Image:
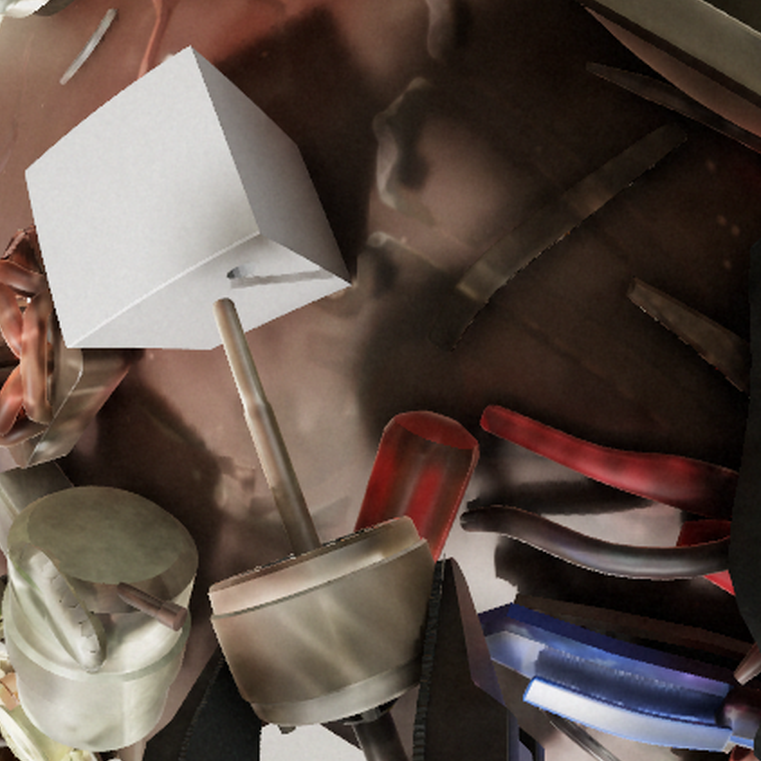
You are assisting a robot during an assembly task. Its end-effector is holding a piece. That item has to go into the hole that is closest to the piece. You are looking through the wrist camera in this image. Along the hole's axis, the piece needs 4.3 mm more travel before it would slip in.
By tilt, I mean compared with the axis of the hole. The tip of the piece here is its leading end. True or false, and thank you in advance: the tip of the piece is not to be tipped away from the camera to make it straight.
True

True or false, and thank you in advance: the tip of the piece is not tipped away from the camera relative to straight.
False

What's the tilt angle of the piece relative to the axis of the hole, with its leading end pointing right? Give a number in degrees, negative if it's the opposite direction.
+1

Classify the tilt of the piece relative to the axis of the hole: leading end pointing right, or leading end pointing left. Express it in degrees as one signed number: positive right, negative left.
+1

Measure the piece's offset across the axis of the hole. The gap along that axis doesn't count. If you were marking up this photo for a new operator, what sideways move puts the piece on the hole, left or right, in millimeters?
Right, 6.3 mm

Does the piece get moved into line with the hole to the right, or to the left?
right
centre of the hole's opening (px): [243, 270]
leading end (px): [221, 302]
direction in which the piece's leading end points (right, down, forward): [-0.34, -0.94, 0.02]
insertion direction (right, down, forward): [-0.34, -0.93, -0.16]
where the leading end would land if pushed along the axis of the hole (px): [215, 284]
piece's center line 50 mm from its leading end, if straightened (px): [303, 526]
